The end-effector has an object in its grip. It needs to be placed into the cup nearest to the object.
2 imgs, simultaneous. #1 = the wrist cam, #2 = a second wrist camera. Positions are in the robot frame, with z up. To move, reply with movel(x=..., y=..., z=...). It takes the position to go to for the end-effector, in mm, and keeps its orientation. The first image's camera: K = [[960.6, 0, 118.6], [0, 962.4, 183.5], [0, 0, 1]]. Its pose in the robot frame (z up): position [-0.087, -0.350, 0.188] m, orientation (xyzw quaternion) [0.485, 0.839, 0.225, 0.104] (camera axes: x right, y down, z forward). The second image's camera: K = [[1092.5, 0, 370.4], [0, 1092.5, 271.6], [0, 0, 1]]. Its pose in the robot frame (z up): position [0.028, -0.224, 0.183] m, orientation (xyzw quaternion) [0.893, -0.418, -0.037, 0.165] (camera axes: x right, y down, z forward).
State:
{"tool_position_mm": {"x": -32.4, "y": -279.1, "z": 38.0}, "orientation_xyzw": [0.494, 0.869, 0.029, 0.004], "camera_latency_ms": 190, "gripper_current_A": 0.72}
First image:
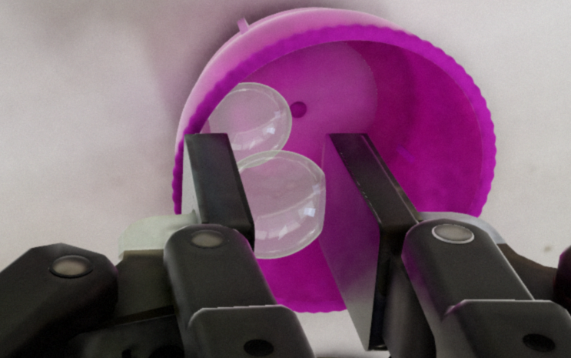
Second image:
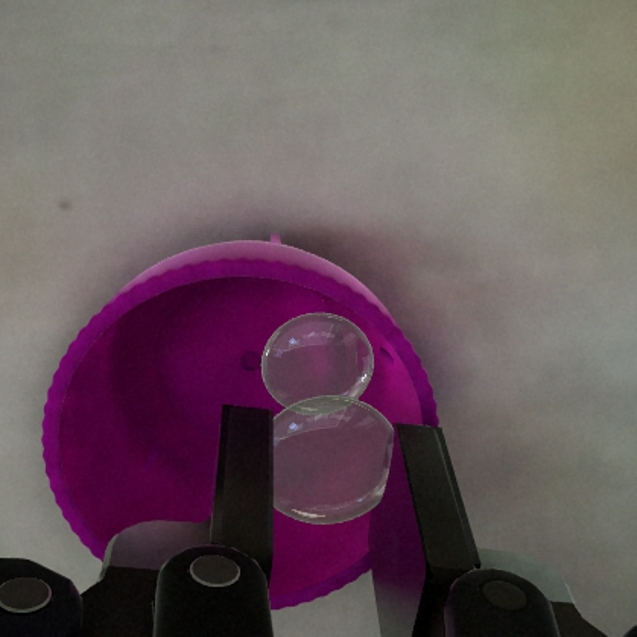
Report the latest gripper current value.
0.72 A

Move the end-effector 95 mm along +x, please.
movel(x=62.6, y=-279.1, z=38.0)

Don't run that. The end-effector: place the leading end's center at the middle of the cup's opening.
movel(x=-40.5, y=-269.6, z=36.2)
